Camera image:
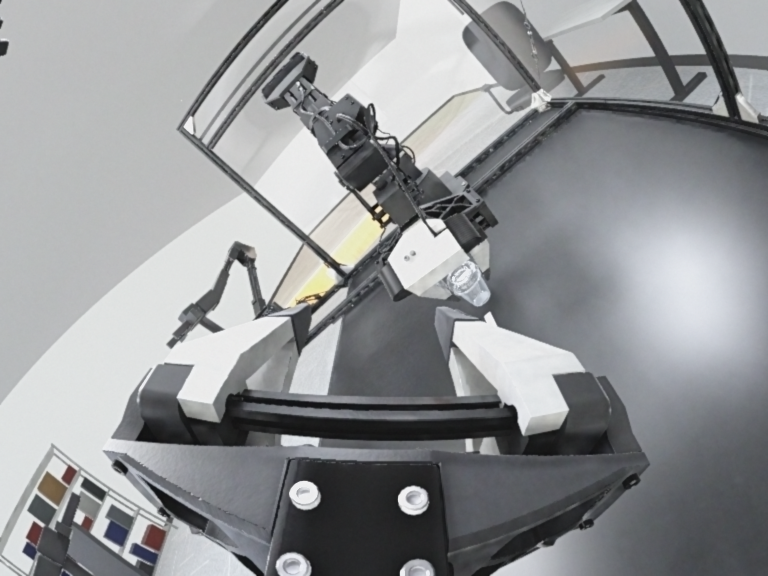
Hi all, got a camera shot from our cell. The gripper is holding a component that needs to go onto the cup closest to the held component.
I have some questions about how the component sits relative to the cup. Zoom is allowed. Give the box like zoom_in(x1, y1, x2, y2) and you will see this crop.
zoom_in(430, 230, 530, 330)
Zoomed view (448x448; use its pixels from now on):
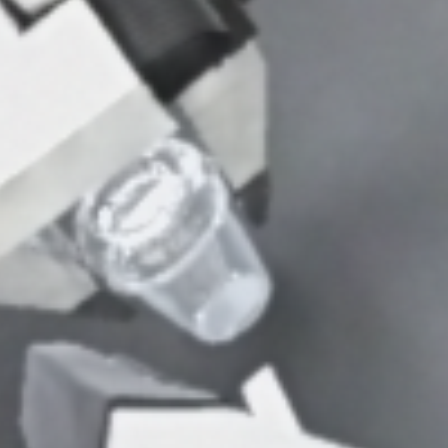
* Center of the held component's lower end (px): (149, 213)
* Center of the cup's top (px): (163, 230)
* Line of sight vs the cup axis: 60°
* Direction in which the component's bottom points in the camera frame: [0.65, 0.61, 0.45]
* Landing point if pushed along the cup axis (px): (159, 223)
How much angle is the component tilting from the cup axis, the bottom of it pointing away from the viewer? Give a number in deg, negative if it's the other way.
6
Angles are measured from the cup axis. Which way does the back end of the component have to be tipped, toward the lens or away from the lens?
Away from the lens
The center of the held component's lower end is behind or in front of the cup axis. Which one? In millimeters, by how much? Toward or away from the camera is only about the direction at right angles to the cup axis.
Can't tell exactly from this view: probably between 1.0 mm behind and 12.0 mm behind. A closer look or another angle would help.
